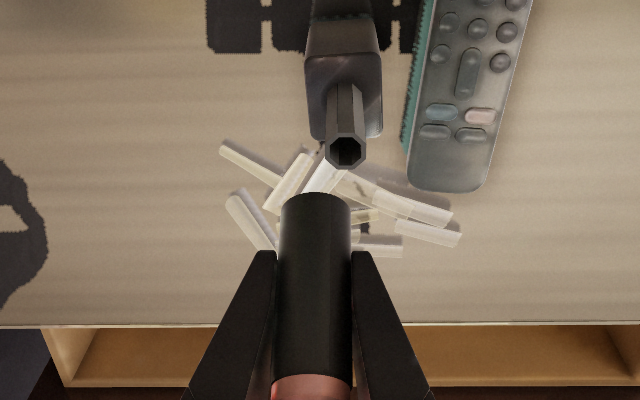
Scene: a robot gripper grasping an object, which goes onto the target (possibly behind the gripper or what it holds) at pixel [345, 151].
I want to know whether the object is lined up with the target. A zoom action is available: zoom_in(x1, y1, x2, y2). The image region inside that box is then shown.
zoom_in(150, 60, 490, 400)
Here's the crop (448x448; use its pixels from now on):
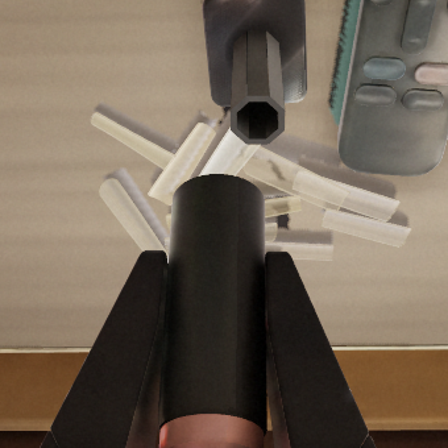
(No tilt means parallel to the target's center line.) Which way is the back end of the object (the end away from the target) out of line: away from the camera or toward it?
Away from the camera
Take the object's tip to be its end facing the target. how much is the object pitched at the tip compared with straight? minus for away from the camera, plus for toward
+18°
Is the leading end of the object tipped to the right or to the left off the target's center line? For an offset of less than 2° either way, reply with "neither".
neither
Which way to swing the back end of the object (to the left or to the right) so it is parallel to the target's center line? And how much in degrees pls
left, 1°
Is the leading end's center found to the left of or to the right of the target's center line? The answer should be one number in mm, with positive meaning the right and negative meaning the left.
-7.5
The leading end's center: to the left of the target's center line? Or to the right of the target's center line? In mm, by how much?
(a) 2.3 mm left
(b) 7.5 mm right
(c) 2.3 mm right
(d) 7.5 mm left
d
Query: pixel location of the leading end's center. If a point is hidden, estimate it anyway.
[218, 203]
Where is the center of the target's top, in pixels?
[257, 120]
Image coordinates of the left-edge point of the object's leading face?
[172, 203]
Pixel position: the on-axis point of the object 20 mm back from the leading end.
[215, 297]
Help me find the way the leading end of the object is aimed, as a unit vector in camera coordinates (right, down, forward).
[0.02, -0.77, 0.63]
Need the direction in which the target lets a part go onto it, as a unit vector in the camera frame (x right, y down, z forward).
[0.03, -0.54, 0.84]
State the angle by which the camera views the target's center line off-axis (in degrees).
27°
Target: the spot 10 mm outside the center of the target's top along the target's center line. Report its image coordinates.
[257, 142]
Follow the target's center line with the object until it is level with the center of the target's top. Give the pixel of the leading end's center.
[223, 120]
